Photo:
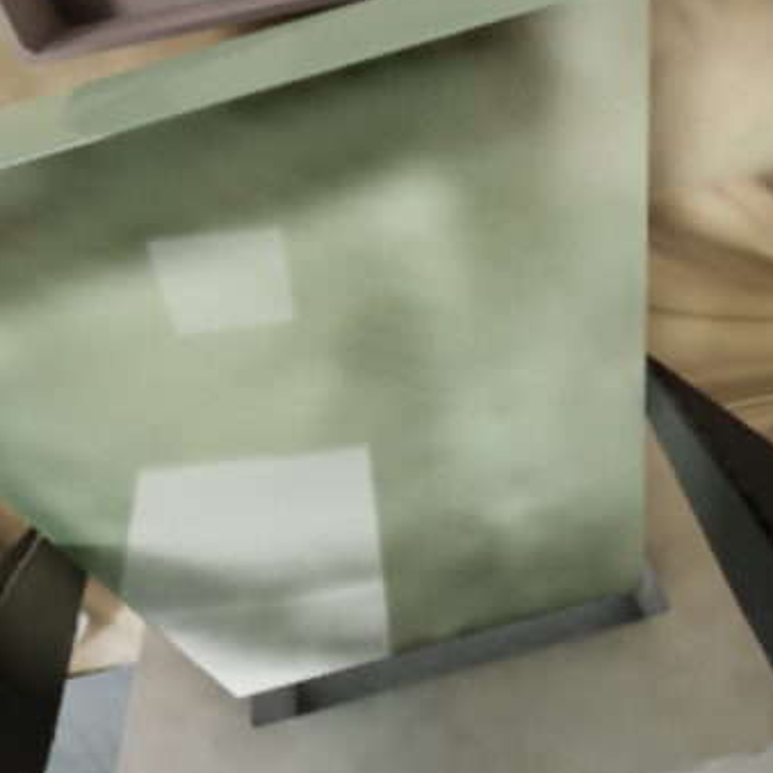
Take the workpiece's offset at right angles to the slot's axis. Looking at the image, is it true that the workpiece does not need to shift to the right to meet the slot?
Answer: No
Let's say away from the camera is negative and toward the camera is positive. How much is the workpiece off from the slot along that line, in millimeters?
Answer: -3.2 mm
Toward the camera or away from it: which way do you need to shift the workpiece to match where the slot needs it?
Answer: Toward
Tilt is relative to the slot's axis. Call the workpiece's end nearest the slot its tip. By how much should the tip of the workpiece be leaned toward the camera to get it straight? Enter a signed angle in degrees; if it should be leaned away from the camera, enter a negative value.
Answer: 4°
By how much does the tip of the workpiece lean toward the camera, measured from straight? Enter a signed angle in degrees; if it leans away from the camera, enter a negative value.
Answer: -4°
